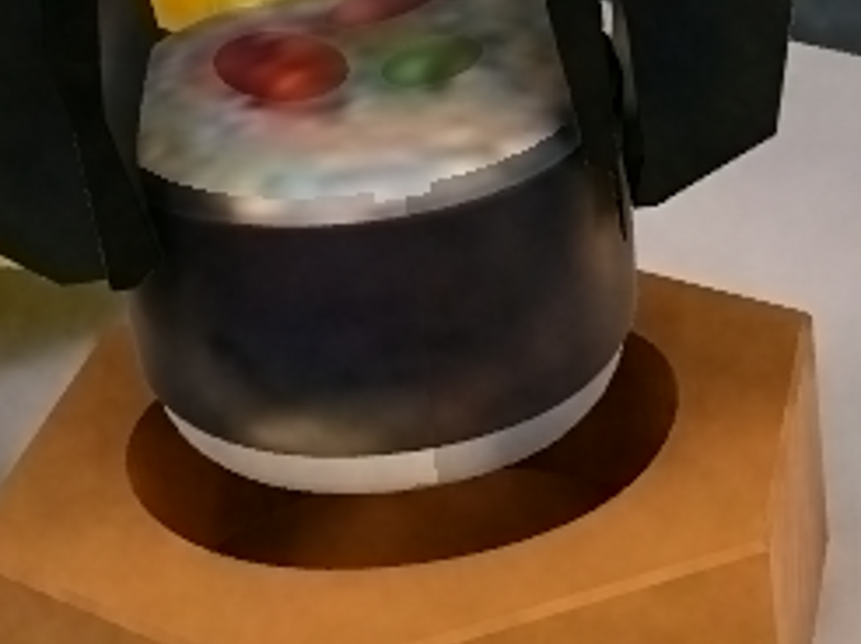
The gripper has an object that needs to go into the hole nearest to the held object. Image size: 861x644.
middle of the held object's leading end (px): [392, 379]
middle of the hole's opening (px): [398, 423]
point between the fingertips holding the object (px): [373, 197]
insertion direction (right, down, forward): [0.13, 0.86, 0.49]
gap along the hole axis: 2 mm
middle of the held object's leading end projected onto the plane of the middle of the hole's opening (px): [396, 400]
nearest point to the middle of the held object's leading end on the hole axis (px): [395, 402]
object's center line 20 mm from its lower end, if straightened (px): [347, 109]
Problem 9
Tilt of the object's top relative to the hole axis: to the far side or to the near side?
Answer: near side
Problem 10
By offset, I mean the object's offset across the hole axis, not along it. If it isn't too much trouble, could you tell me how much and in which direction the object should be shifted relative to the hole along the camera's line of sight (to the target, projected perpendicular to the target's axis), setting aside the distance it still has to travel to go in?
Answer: 3 mm toward the camera
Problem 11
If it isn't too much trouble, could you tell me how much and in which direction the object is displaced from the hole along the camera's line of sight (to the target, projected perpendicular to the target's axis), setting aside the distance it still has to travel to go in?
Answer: 3 mm away from the camera
